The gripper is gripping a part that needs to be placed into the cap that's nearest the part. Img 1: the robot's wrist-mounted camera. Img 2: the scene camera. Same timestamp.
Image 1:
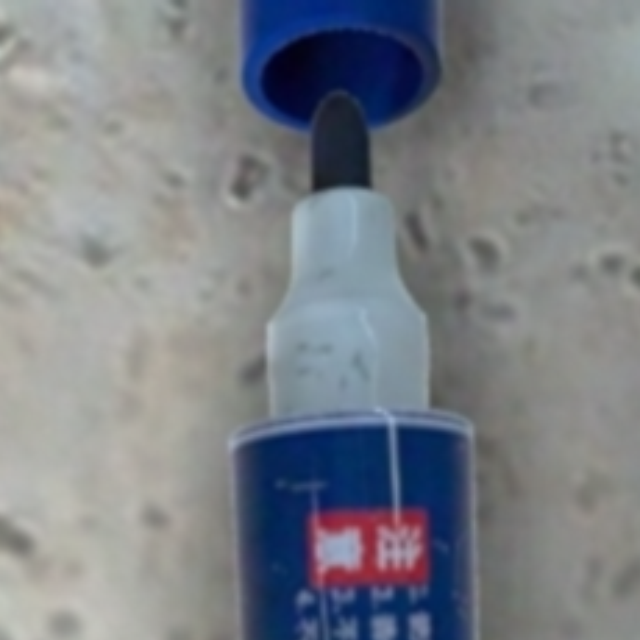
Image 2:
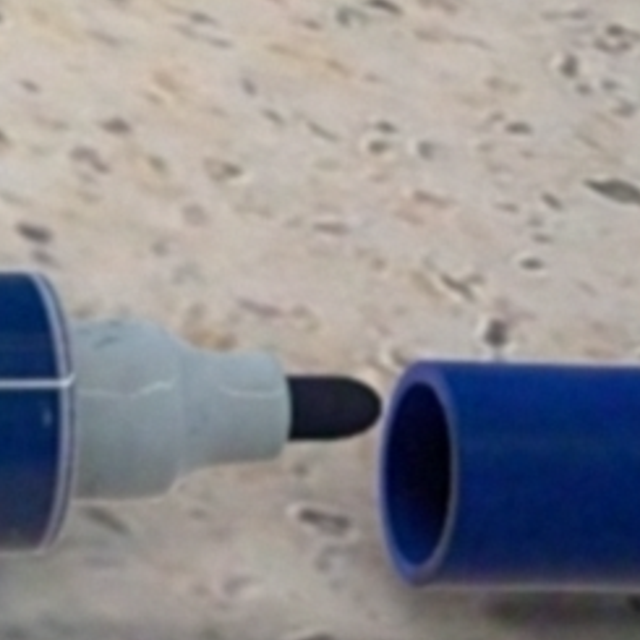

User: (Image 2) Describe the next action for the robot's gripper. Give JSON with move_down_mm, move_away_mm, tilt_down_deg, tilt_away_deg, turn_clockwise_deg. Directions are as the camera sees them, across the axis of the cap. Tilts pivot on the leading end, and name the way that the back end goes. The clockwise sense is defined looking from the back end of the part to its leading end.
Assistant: {"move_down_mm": 4.4, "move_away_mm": 2.5, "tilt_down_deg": -2, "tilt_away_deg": -1, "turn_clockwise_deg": 0}
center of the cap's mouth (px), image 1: [341, 82]
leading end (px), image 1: [338, 93]
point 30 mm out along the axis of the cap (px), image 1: [352, 481]
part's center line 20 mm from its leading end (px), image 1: [348, 383]
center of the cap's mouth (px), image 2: [417, 473]
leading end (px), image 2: [382, 407]
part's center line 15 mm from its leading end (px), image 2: [167, 410]
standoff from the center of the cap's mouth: 4 mm
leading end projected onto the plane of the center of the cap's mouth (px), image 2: [432, 408]
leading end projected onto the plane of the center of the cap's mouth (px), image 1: [336, 40]
